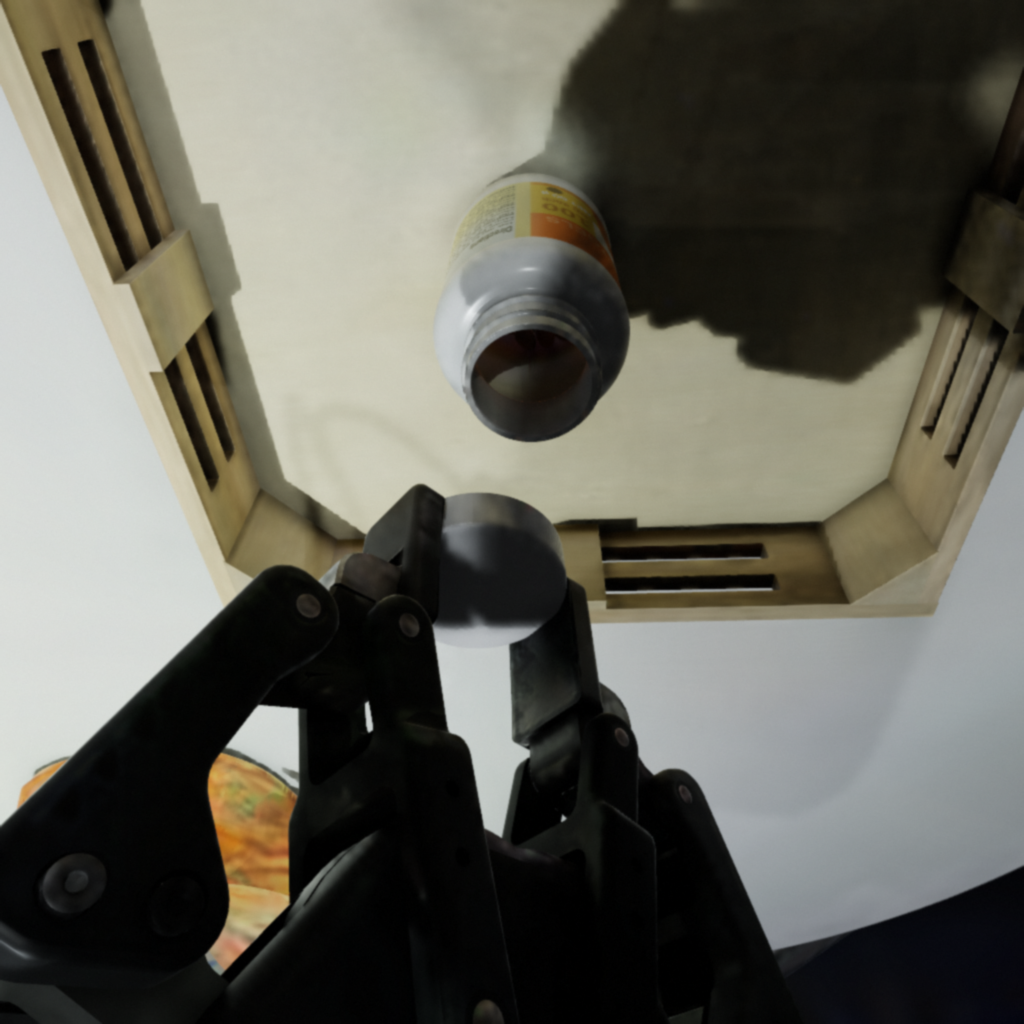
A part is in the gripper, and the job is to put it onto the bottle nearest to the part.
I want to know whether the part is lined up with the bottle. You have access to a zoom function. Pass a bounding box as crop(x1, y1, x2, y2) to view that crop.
crop(280, 250, 740, 710)
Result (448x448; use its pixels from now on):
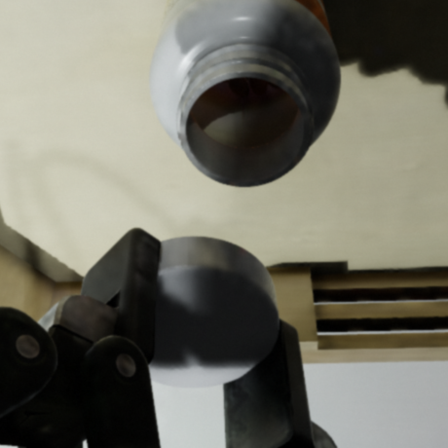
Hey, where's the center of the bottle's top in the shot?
(244, 132)
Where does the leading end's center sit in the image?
(193, 300)
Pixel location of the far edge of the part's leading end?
(192, 357)
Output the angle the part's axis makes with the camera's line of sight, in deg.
43
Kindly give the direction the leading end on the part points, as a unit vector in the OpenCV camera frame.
[-0.05, -0.63, 0.78]
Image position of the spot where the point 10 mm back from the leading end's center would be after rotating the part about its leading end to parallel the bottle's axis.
(191, 329)
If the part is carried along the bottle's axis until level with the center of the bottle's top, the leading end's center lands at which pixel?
(200, 209)
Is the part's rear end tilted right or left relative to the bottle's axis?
Right
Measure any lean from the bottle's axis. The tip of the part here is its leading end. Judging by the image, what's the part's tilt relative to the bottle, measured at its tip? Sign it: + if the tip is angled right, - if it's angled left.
-4°
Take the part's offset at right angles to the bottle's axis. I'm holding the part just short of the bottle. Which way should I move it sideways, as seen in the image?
Right.
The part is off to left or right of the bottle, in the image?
Left
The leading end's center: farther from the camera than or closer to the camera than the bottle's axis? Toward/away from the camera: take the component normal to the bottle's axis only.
Farther
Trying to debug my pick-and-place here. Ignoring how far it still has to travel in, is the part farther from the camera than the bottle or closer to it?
Farther
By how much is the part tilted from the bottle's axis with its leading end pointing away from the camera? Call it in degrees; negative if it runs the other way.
0
